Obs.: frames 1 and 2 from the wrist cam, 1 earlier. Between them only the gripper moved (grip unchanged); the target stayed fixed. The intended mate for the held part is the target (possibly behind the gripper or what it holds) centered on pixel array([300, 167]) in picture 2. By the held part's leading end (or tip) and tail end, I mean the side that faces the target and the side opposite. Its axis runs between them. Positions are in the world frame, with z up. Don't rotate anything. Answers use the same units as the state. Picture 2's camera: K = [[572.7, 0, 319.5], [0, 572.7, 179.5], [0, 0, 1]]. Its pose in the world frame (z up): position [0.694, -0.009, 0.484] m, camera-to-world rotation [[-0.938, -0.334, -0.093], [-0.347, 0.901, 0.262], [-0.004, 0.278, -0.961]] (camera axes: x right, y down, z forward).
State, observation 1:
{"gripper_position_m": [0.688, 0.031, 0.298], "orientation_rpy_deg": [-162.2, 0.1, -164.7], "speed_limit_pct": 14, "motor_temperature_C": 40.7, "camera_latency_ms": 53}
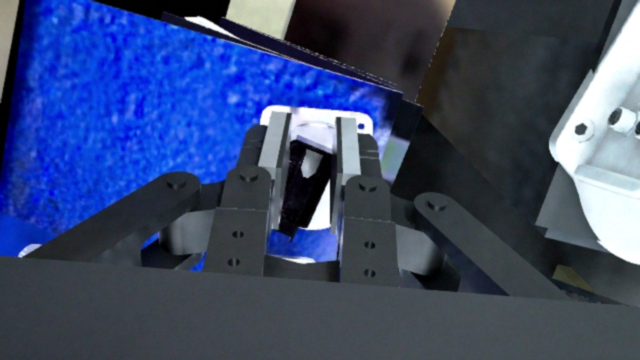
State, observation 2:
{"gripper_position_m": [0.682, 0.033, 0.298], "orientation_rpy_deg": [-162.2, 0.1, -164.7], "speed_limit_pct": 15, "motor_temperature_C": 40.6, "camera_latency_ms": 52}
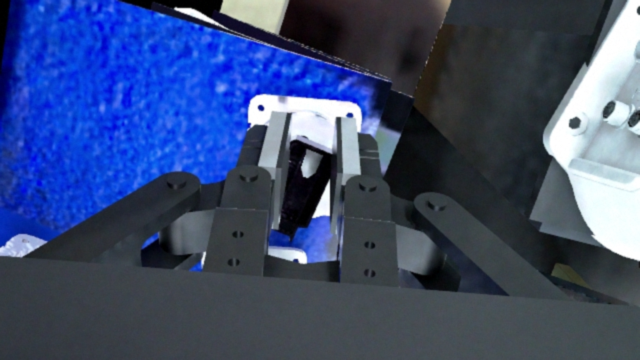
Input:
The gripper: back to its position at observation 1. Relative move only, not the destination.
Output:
[0.006, -0.002, 0.000]

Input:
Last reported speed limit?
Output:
15%

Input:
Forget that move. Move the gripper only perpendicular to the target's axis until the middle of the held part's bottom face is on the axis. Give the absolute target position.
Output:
[0.682, 0.030, 0.298]

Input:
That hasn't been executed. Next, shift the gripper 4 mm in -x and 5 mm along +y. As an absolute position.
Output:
[0.678, 0.038, 0.298]
